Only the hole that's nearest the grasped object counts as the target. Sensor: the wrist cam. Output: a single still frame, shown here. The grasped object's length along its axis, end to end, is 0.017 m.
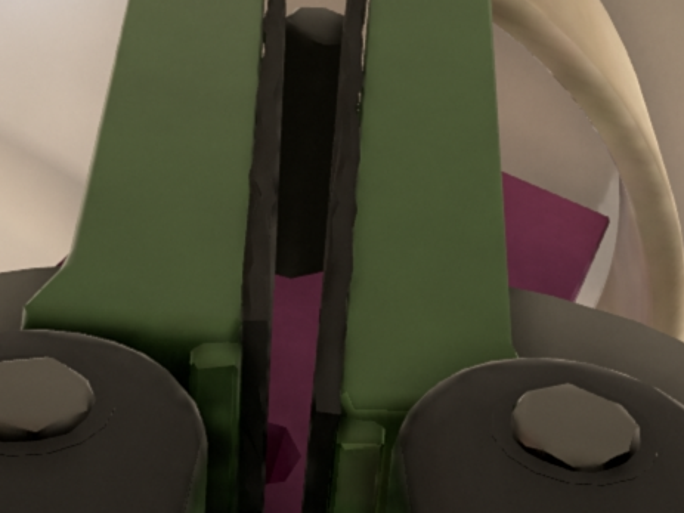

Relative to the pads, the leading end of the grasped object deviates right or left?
Left
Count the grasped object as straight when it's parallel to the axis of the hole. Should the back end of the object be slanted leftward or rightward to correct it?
It should be slanted rightward.
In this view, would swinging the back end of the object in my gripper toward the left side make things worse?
Yes
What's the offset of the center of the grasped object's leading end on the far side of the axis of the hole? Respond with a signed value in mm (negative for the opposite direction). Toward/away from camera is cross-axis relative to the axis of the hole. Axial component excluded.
+3.9
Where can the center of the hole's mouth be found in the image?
[247, 447]
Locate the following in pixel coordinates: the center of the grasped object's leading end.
[290, 255]
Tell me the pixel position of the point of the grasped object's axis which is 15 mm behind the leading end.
[319, 47]
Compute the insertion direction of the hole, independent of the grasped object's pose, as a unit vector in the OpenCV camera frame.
[-0.27, 0.77, 0.57]
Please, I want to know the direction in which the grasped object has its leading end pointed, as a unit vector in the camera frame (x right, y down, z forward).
[-0.17, 0.80, 0.58]
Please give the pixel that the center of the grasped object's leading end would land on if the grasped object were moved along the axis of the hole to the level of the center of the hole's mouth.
[247, 408]
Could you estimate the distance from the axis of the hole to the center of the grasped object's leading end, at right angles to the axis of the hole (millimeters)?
3.9 mm
